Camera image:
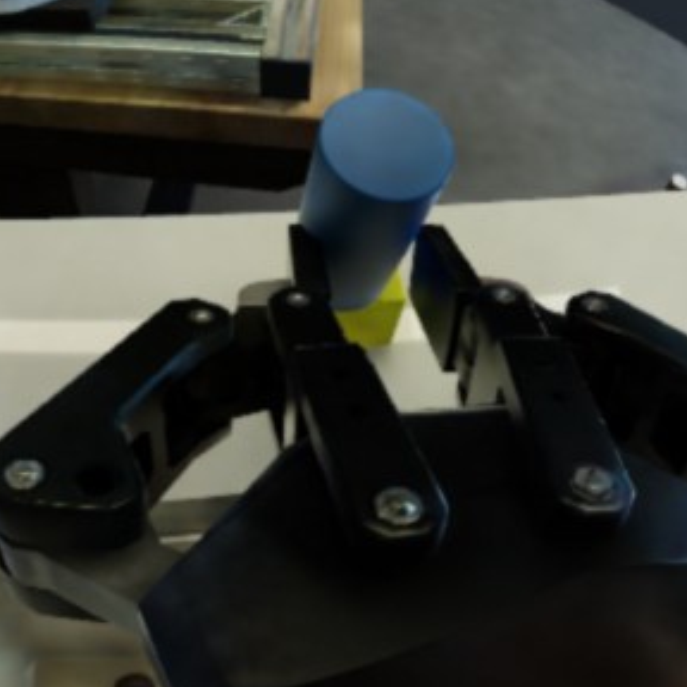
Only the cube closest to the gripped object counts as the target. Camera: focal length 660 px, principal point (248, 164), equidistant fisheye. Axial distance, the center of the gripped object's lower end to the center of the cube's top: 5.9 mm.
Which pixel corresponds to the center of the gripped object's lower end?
(340, 264)

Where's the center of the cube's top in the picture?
(352, 266)

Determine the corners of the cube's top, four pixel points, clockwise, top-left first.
(298, 234), (386, 225), (408, 300), (313, 311)

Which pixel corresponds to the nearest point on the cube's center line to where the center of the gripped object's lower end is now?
(354, 254)

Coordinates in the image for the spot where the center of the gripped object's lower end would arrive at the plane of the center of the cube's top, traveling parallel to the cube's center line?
(338, 275)

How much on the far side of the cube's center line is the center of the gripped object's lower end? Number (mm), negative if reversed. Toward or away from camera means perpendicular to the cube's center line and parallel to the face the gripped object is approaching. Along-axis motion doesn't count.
-4.3

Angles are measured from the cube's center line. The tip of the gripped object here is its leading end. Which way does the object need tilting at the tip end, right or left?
Right

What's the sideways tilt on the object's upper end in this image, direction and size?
Right, 6.5°

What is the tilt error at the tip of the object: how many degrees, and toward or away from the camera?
9.4° away from the camera
